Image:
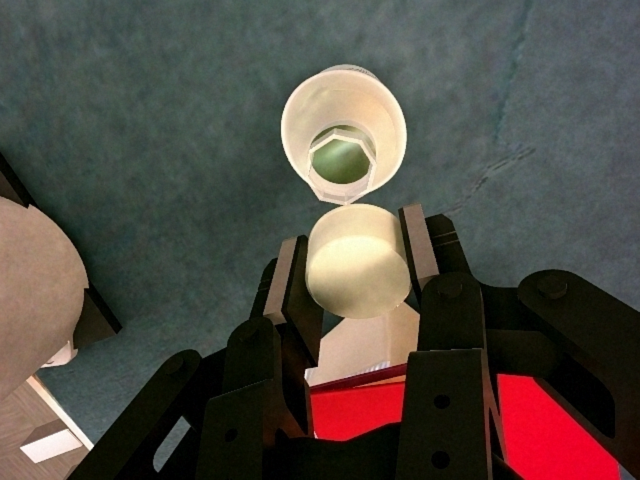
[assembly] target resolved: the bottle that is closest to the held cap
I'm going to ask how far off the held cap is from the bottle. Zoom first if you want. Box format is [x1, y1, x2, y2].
[230, 80, 480, 330]
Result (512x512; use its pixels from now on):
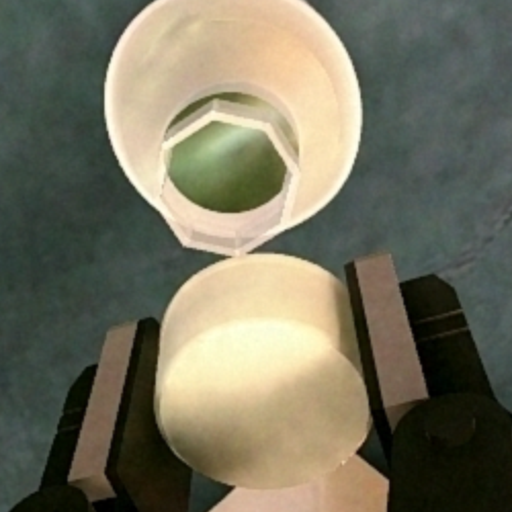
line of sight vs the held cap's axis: 35°
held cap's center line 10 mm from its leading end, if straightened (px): (263, 372)
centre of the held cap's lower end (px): (262, 343)
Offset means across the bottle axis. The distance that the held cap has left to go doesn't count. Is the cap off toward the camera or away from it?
away
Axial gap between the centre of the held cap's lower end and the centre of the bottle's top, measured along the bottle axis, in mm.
Unclear when looking along the axis: about 16 to 32 mm. A side view would settle it.
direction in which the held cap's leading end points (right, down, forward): [0.06, -0.55, 0.83]
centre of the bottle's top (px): (225, 187)
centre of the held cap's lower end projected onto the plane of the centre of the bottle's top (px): (261, 283)
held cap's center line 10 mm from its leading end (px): (263, 383)
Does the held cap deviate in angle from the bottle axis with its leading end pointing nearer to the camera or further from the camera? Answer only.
nearer
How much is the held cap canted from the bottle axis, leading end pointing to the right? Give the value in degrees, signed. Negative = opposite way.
0
